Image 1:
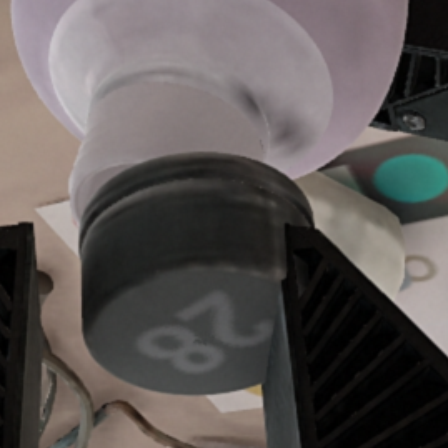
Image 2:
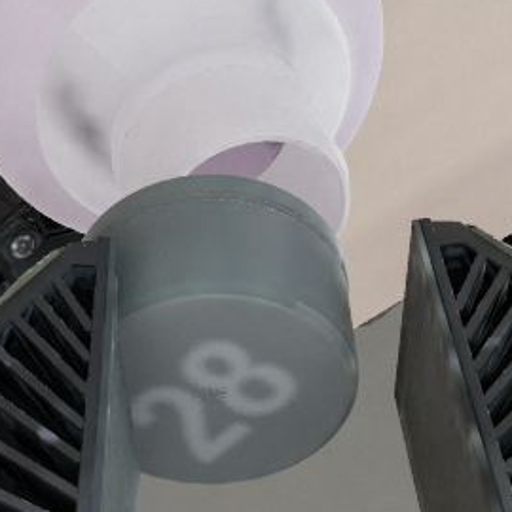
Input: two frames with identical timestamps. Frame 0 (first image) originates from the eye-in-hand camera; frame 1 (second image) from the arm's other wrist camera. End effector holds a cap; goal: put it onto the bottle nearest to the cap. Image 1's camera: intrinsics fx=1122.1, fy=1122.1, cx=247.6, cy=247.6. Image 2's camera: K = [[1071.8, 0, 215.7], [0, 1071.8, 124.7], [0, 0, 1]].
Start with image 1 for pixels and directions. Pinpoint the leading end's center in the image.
(197, 229)
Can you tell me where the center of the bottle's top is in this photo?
(155, 218)
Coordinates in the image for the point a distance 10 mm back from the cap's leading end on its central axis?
(200, 290)
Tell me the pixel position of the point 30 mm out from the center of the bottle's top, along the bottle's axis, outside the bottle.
(106, 406)
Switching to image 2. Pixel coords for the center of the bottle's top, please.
(251, 220)
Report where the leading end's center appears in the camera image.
(209, 279)
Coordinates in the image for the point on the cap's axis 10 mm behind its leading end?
(211, 344)
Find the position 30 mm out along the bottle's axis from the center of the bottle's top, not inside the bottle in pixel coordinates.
(342, 419)
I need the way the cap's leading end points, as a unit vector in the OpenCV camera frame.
[-0.03, -0.57, 0.82]
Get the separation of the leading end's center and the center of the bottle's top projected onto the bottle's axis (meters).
0.0039
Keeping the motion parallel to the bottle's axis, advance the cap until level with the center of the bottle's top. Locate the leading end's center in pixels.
(200, 257)
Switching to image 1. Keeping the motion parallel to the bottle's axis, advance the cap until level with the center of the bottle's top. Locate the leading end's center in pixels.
(202, 206)
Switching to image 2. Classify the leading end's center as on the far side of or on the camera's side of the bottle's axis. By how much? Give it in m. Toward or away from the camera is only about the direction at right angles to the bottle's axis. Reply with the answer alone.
0.0023 m to the far side
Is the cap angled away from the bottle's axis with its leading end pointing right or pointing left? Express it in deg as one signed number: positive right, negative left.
12
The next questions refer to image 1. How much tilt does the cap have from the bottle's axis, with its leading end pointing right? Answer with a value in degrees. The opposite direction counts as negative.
-13
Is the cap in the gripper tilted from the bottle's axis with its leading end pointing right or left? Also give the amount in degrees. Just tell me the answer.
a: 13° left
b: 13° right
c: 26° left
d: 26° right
a
